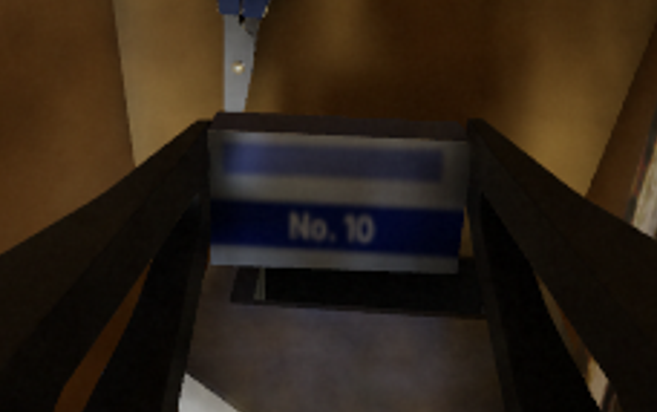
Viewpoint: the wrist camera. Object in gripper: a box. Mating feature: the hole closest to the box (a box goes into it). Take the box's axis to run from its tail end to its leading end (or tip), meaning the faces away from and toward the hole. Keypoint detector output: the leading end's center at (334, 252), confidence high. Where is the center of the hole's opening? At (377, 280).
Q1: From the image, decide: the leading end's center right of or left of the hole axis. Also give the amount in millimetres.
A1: left, 9.5 mm

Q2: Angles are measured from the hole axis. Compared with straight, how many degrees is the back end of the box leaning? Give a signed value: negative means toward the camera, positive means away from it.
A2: +14°

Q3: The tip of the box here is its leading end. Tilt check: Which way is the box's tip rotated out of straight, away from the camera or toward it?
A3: The tip is rotated 14° toward the camera.

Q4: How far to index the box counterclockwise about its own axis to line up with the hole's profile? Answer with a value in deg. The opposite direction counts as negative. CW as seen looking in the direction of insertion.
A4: -2

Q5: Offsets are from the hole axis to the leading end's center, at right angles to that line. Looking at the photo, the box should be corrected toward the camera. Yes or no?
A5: No

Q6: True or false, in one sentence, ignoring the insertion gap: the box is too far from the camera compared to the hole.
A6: False, it is not too far from the camera.
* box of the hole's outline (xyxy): [253, 248, 505, 315]
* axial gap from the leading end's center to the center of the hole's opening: 8.5 mm
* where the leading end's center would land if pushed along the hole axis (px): (332, 284)
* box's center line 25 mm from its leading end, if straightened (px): (338, 150)
